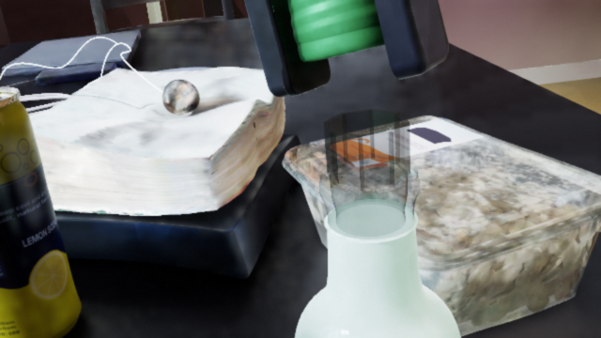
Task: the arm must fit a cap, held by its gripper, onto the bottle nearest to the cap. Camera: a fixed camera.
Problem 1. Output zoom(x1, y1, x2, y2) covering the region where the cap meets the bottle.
zoom(220, 10, 440, 230)
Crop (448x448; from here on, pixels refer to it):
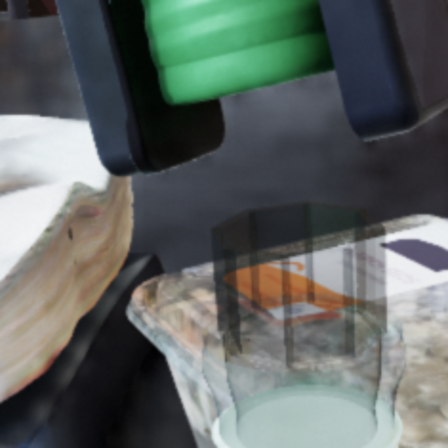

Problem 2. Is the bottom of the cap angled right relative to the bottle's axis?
yes

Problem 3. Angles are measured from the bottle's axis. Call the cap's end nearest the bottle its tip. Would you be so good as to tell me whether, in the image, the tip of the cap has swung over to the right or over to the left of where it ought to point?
It has swung 9° over to the right.

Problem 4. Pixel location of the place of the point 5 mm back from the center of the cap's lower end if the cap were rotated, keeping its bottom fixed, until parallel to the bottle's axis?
[269, 39]

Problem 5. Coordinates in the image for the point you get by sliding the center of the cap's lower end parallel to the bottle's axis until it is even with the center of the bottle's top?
[279, 224]

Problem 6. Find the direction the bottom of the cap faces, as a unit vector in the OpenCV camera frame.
[0.22, 0.95, 0.21]

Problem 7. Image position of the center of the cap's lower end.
[271, 83]

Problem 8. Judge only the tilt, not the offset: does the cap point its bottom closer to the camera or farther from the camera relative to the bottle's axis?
closer

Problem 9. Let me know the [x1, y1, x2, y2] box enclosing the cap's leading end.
[165, 58, 380, 108]

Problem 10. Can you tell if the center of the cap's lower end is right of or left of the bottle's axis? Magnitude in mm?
left, 2.1 mm

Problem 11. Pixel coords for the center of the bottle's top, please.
[296, 227]

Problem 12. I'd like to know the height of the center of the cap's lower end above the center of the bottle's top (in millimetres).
17.3 mm

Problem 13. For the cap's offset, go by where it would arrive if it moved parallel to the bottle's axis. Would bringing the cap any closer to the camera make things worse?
No

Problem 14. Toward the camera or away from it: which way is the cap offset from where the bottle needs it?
Away
